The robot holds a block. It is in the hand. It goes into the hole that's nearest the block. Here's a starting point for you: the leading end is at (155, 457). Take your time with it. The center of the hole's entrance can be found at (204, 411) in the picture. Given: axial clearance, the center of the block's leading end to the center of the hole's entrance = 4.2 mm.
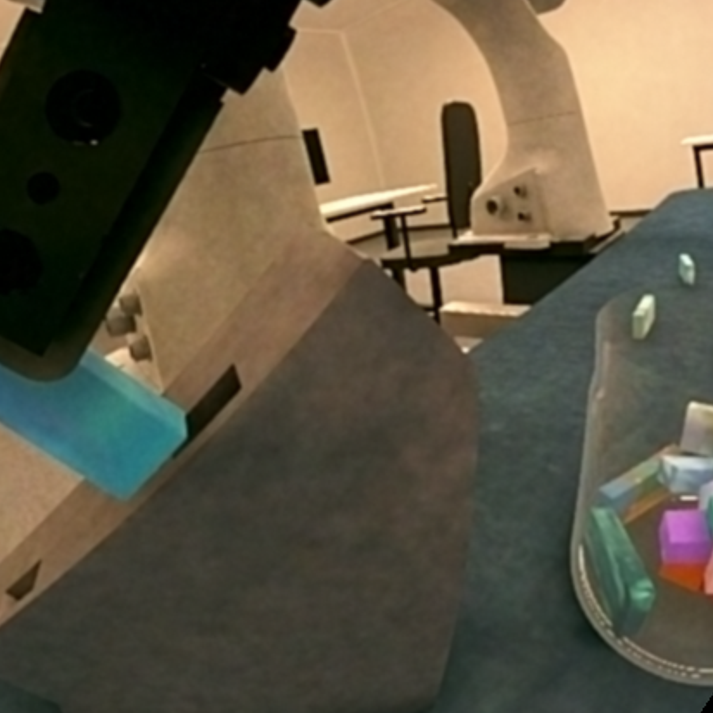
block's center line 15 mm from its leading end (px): (70, 403)
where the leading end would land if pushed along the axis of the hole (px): (177, 471)
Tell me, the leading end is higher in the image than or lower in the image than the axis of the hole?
lower
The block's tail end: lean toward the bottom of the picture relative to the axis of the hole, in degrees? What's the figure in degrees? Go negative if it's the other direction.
0
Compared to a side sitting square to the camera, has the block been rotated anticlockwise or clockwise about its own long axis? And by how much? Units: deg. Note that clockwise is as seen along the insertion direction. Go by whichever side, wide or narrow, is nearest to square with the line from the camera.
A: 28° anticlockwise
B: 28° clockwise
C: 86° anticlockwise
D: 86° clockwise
B
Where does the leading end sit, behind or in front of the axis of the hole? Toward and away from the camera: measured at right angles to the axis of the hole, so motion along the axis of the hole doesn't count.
in front
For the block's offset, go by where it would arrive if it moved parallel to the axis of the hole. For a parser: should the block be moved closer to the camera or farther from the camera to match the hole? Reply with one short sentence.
It should be moved farther from the camera.
